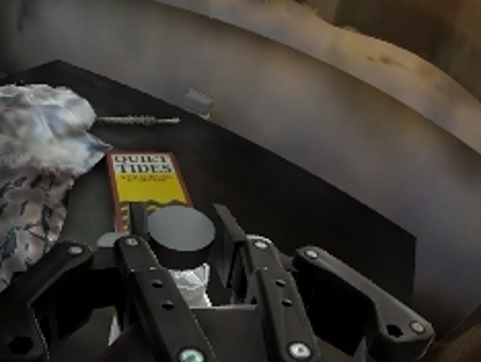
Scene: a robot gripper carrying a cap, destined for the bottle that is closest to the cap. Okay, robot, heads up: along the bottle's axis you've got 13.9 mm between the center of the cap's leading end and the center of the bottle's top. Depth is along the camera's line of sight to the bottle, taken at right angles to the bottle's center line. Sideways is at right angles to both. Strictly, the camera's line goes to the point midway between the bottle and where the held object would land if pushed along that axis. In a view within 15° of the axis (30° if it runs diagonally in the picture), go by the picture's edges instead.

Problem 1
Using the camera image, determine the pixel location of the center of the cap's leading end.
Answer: (177, 247)

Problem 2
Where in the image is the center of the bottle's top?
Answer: (185, 269)

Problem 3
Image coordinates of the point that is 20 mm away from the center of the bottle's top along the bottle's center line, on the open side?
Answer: (195, 241)

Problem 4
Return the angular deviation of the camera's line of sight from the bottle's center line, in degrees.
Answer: 41°

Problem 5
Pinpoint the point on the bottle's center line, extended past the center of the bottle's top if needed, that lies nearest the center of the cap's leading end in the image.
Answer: (192, 250)

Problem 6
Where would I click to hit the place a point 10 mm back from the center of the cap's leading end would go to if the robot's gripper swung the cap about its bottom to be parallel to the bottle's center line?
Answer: (182, 231)

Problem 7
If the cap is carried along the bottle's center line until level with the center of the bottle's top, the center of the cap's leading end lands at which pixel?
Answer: (171, 266)
